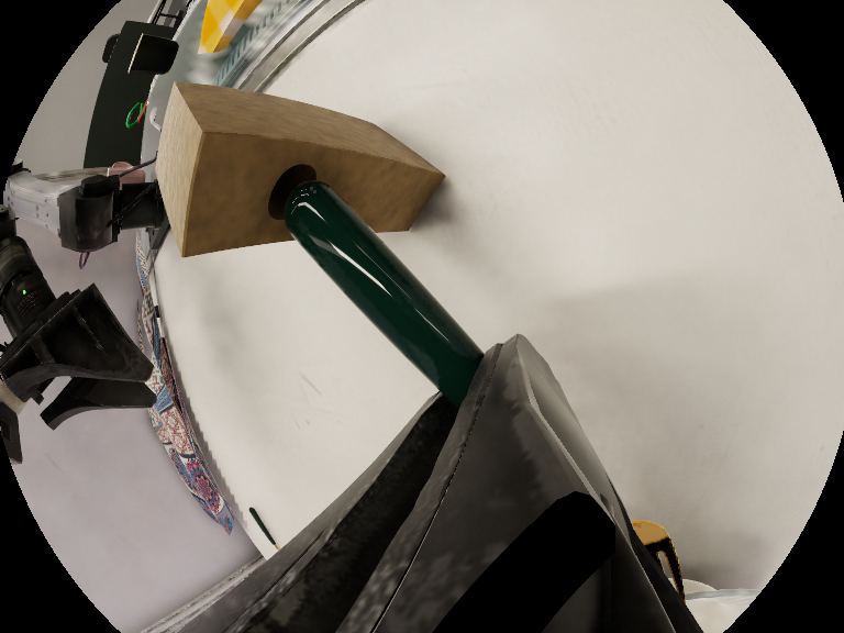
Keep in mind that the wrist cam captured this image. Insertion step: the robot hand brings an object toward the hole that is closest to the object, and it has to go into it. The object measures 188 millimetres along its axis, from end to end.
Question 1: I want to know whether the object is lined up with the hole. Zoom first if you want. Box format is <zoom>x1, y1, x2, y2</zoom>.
<zoom>200, 160, 460, 420</zoom>
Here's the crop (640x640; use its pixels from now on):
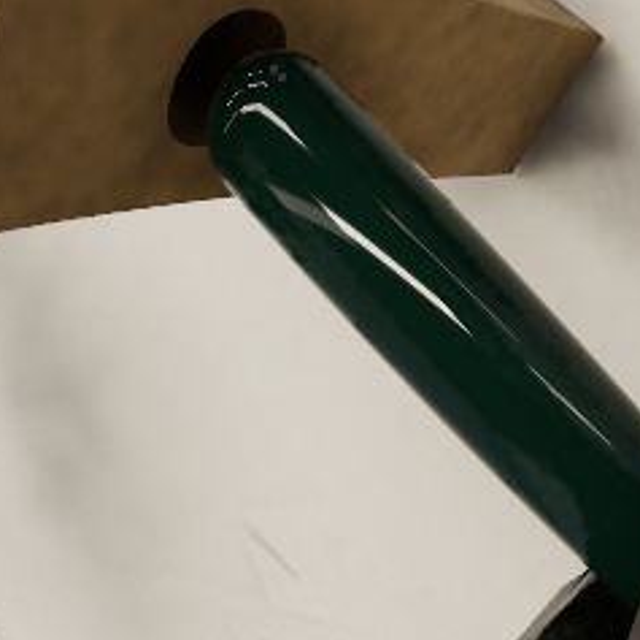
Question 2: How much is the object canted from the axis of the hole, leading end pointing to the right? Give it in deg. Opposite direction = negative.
-1
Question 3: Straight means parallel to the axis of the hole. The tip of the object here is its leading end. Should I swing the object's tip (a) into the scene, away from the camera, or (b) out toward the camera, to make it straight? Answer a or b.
a
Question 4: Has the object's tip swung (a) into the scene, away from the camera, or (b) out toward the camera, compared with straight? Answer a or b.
b
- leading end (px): (235, 83)
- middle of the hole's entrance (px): (226, 80)
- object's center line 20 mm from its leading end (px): (366, 227)
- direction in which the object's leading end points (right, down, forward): [-0.68, -0.73, 0.01]
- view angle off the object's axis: 56 degrees
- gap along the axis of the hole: 1.7 mm
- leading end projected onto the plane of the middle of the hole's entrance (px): (227, 74)
